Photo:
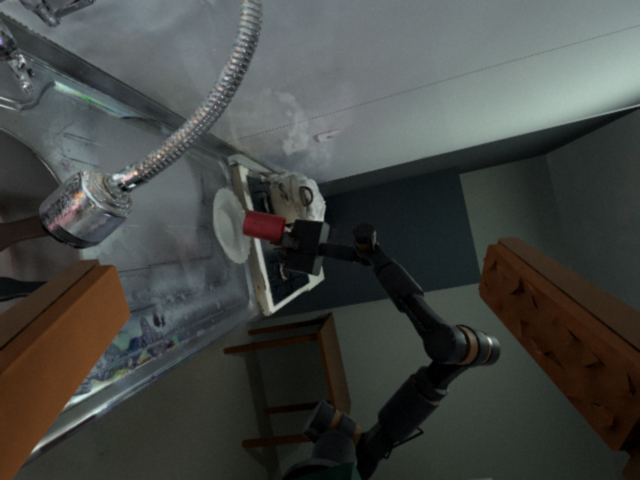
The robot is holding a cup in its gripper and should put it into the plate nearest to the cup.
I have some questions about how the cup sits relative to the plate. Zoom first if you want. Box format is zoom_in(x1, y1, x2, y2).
zoom_in(190, 170, 320, 300)
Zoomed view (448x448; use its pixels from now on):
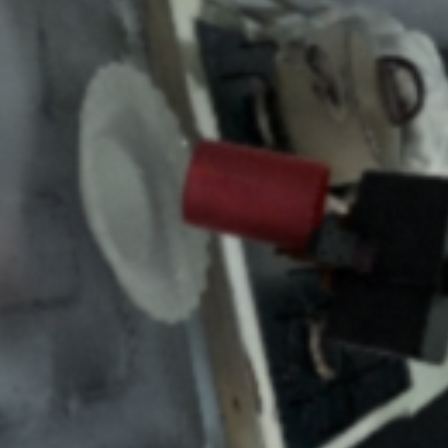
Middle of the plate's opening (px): (151, 192)
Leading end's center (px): (194, 181)
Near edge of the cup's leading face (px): (182, 186)
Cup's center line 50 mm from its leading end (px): (253, 193)
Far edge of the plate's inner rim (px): (196, 182)
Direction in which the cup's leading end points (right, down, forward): [-0.98, -0.20, 0.01]
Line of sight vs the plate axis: 66°
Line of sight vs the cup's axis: 77°
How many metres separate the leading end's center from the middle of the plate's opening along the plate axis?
Hard to tell from this far: about 0.005 to 0.105 m. A closer look would settle it.
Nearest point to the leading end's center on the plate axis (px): (189, 184)
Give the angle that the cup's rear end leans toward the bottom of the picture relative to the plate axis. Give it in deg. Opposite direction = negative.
24
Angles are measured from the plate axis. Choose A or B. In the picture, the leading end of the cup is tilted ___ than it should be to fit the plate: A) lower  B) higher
B
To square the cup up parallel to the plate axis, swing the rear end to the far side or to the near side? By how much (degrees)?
Near side, 8°
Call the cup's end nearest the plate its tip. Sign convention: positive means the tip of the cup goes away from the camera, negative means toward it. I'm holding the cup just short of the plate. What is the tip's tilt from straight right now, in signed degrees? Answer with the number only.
-8
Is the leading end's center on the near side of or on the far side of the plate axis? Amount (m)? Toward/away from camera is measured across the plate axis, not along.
Unclear from this view: somewhere between 0.001 m to the far side and 0.029 m to the far side. I'd look again from closer, or from another side.
